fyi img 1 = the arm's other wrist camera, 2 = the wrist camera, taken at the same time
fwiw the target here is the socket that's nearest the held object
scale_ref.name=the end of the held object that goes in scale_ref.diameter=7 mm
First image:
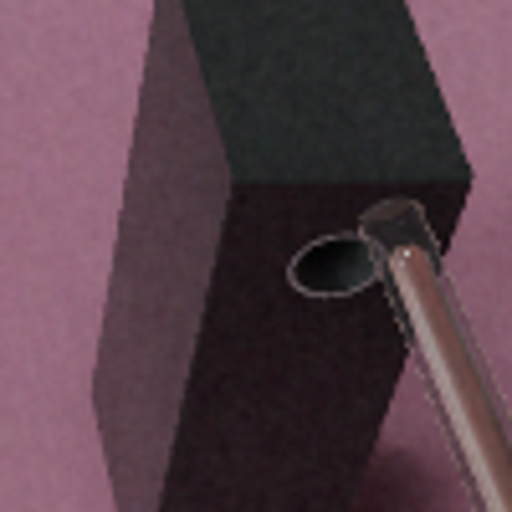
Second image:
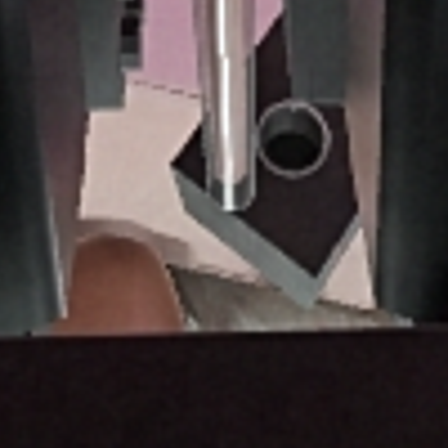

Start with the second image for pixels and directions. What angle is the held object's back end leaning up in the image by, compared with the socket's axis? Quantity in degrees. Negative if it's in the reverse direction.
+18
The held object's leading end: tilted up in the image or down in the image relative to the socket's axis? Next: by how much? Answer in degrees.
Down, 18 degrees
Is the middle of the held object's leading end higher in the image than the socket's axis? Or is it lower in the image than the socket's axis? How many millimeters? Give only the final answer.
Lower, 8.1 mm
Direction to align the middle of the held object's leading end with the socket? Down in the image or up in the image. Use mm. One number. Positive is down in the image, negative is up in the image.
-8.1
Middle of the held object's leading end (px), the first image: (387, 209)
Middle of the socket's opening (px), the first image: (338, 266)
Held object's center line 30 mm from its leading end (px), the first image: (491, 457)
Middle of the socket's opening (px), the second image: (292, 138)
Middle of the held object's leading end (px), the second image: (231, 192)
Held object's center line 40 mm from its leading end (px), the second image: (223, 22)
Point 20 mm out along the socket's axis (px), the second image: (294, 100)
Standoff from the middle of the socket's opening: 2.3 mm
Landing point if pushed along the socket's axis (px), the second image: (232, 195)
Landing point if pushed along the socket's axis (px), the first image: (381, 194)
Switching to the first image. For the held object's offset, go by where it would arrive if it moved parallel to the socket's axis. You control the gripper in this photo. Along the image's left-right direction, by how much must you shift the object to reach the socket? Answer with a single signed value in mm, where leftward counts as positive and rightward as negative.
+7.0 mm
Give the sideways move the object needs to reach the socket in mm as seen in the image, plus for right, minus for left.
-7.0 mm
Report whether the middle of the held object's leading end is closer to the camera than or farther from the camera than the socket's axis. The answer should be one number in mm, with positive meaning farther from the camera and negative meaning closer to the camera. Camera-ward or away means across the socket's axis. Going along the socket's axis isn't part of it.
-10.0
